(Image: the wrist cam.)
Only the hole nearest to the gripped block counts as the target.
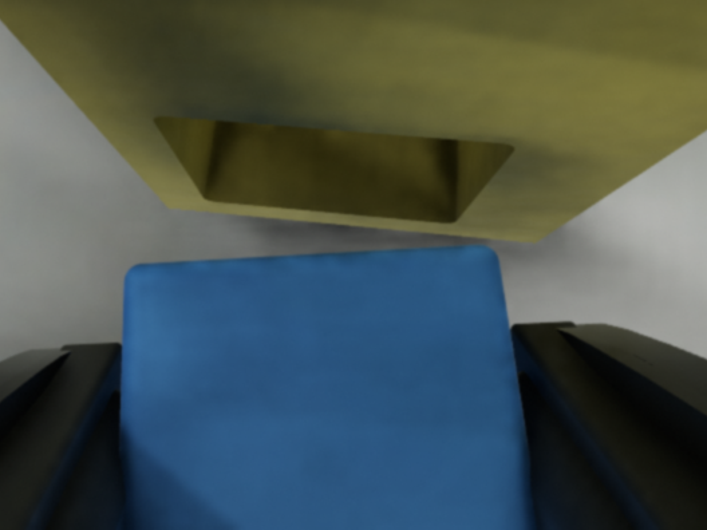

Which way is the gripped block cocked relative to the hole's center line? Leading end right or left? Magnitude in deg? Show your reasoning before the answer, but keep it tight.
Leading end at [310, 277]
20 mm back along its center line: [322, 455]
If it were straight, that would be at [294, 454]
The difference has a component of 27.8 px right
At about 8.89 px/mm, that's 27.8 / 8.89 = 3.1 mm
Its tail end leans asin(3.1 / 20) = 9° that way, so its leading end points left
=> Left, 9°
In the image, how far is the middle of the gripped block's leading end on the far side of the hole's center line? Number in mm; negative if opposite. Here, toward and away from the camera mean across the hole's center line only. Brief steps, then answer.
Leading end at [310, 277], hole at [327, 179]
Gap along the axis ≈ 15.4 mm
Pushed straight in, it lands at [322, 158]
Its miss has a component of 19.7 px closer to the camera
Scale that way ≈ 2.15 px/mm
Offset = 19.7 / 2.15 = 9.2 mm
=> -9.2
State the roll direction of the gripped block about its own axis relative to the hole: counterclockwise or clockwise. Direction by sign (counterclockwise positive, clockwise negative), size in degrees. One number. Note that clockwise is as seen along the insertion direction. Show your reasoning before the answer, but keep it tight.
Across its leading end, its midline runs from [161, 285] to [464, 269]
Matched to the hole, that would run from [160, 285] to [464, 269]
So it's rolled about 0°
=> 0
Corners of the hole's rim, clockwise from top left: [149, 115], [519, 144], [454, 224], [205, 201]
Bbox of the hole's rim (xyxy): [149, 115, 519, 224]
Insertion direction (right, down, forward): [0.11, -0.94, 0.32]
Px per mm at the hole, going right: 7.1
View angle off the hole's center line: 74°
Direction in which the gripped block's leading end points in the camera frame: [-0.04, -0.94, 0.33]
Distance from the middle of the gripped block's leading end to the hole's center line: 9.3 mm
